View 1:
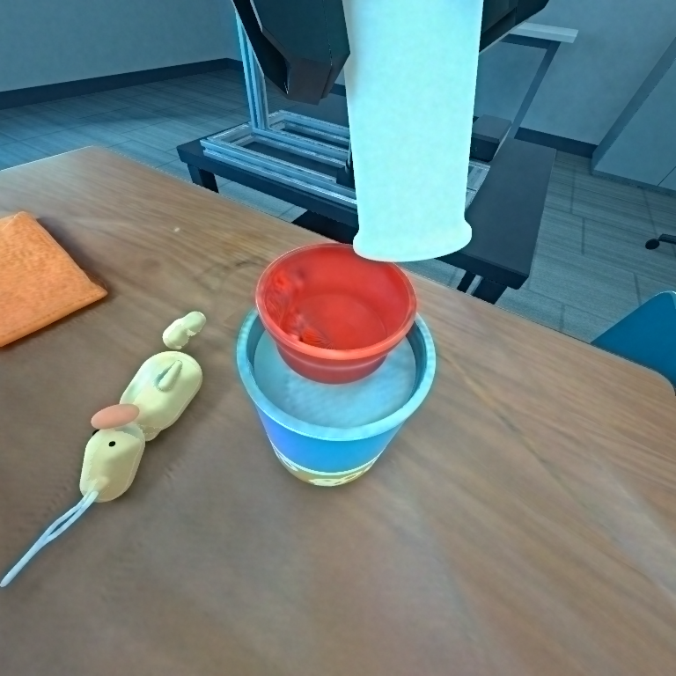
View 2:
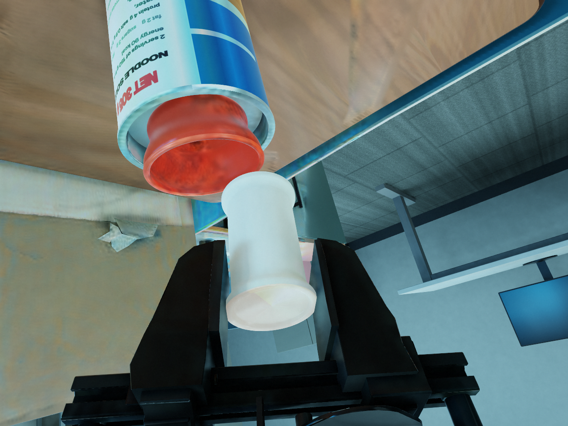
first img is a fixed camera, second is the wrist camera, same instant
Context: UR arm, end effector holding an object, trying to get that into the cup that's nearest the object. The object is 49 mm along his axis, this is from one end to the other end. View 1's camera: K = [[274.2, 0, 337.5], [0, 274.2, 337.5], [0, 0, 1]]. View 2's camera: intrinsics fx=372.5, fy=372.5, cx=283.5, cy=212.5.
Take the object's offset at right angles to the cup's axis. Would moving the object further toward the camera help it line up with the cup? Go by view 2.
Yes

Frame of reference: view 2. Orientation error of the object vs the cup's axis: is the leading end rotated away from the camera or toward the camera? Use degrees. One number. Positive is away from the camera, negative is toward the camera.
22

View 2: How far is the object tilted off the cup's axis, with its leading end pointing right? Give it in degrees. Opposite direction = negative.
6

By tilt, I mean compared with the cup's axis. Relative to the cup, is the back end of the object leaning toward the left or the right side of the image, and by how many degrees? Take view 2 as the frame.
Toward the left side, 6 degrees
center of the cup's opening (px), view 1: x=337, y=288
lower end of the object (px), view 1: x=409, y=242
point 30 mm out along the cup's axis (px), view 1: x=347, y=181
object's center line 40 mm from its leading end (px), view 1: x=407, y=18
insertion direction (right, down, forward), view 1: [-0.07, 0.60, 0.80]
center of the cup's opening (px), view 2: x=206, y=170
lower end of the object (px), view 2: x=258, y=198
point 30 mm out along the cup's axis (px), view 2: x=220, y=241
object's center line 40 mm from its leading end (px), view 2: x=268, y=284
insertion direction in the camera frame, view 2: [-0.23, -0.91, 0.33]
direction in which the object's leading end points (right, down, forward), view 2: [-0.13, -0.74, 0.67]
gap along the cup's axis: 15 mm
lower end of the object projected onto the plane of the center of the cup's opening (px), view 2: x=250, y=165
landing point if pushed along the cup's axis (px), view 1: x=395, y=285
